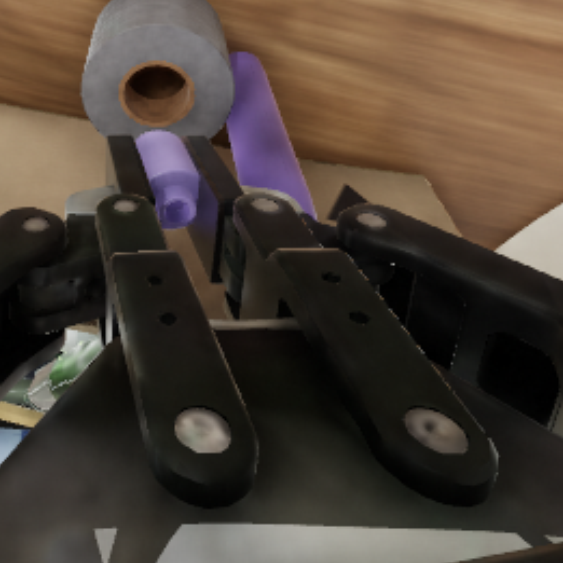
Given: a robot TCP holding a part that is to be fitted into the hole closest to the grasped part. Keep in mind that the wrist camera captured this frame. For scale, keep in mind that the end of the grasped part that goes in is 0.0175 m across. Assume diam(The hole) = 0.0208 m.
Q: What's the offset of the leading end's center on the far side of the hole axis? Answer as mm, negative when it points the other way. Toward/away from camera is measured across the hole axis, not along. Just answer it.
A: 0
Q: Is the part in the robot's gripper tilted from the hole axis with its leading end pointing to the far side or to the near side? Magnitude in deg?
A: far side, 1.6 degrees
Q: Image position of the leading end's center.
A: [156, 154]
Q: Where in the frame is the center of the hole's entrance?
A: [156, 94]
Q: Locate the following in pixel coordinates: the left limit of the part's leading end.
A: [126, 156]
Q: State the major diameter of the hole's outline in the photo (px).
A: 66 px
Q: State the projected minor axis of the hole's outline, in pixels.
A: 57 px
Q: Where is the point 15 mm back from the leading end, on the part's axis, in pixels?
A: [166, 186]
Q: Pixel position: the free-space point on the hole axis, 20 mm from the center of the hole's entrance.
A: [155, 127]
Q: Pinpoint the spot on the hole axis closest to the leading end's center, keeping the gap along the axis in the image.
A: [155, 154]
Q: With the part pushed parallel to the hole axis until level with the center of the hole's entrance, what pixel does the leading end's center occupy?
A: [156, 94]
